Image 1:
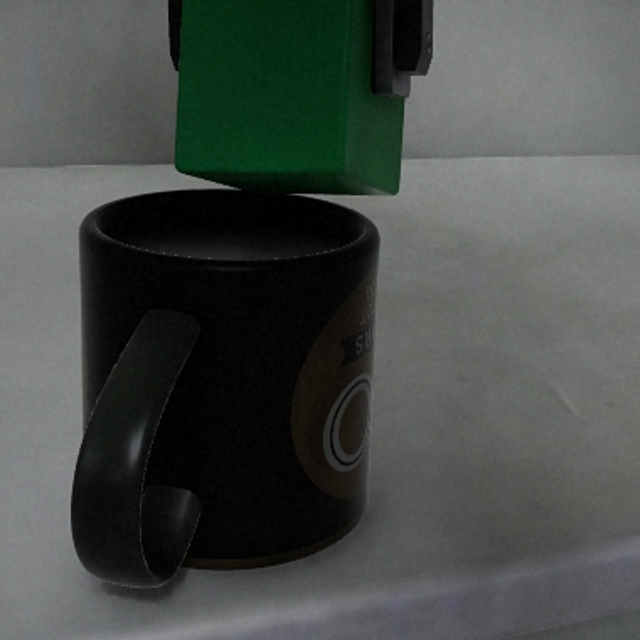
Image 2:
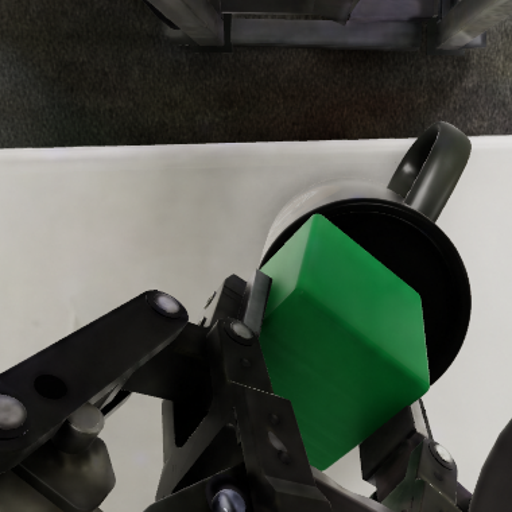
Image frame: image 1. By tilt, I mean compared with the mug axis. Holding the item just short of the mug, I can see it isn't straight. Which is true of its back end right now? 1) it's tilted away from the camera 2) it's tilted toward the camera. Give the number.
1
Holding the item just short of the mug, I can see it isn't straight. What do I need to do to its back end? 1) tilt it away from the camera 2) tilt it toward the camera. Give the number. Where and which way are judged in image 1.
2
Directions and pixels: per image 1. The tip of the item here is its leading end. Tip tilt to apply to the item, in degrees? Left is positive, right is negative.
-2°
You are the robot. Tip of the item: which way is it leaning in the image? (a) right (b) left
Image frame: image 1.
b
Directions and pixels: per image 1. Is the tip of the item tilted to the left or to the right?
The tip is tilted to the left.
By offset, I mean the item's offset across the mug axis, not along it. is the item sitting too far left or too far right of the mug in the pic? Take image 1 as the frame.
too far right
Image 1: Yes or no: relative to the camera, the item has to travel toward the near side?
No
